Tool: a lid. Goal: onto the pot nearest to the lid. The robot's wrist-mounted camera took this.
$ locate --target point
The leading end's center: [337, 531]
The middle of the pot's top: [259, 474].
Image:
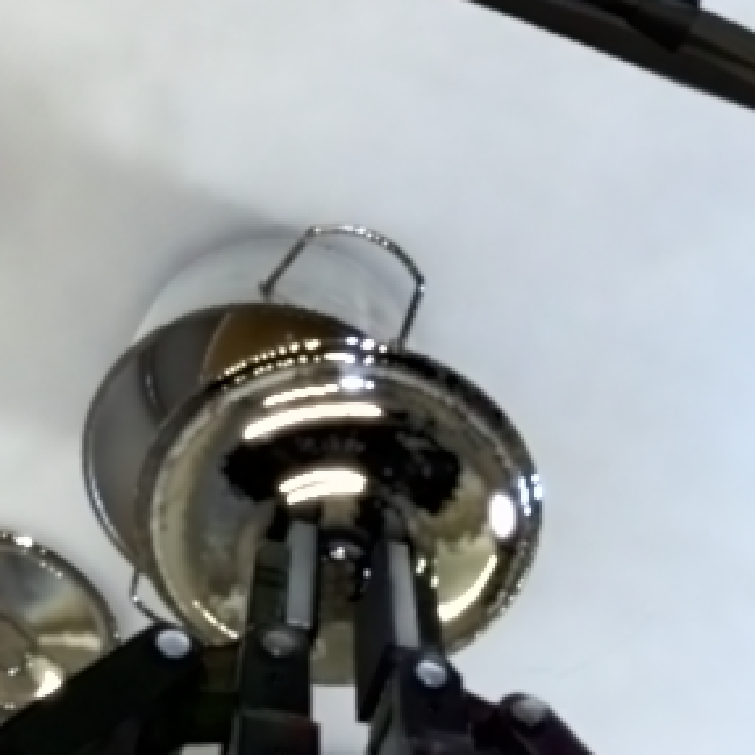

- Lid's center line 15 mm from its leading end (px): [337, 568]
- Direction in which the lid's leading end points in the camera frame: [-0.05, -0.58, 0.81]
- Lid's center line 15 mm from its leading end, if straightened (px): [337, 569]

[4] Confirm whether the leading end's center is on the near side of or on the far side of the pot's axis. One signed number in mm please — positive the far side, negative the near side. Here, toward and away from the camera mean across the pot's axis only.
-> -3.2
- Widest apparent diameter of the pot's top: 363 px
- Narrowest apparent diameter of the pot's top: 315 px
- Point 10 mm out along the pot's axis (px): [256, 494]
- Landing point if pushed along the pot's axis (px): [338, 470]
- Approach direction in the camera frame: [-0.04, -0.59, 0.81]
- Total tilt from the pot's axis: 1°
